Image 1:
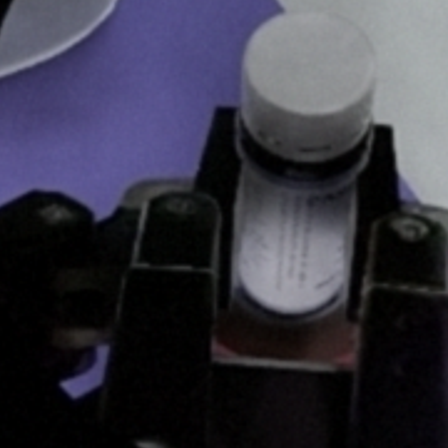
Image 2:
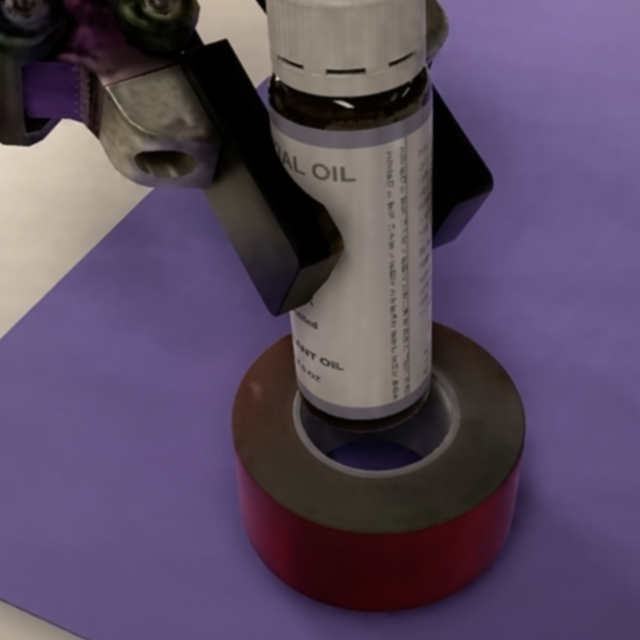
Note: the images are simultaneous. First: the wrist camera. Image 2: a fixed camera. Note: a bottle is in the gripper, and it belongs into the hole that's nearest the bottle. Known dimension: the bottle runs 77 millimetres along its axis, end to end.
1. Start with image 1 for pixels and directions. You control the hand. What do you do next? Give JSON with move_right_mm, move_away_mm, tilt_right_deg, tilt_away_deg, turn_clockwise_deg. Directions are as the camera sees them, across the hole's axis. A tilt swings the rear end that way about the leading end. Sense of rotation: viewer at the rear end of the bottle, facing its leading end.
{"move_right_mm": 0.0, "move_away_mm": 3.3, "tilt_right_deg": 0, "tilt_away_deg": 4, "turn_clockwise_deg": 0}
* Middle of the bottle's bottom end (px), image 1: (291, 271)
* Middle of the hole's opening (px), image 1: (291, 264)
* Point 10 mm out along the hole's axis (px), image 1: (293, 241)
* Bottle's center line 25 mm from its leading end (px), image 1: (296, 217)
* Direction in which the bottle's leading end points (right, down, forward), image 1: [-0.07, 0.63, 0.77]
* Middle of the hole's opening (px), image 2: (374, 408)
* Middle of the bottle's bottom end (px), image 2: (364, 387)
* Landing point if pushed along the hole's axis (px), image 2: (364, 397)
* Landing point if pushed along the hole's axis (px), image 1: (290, 277)
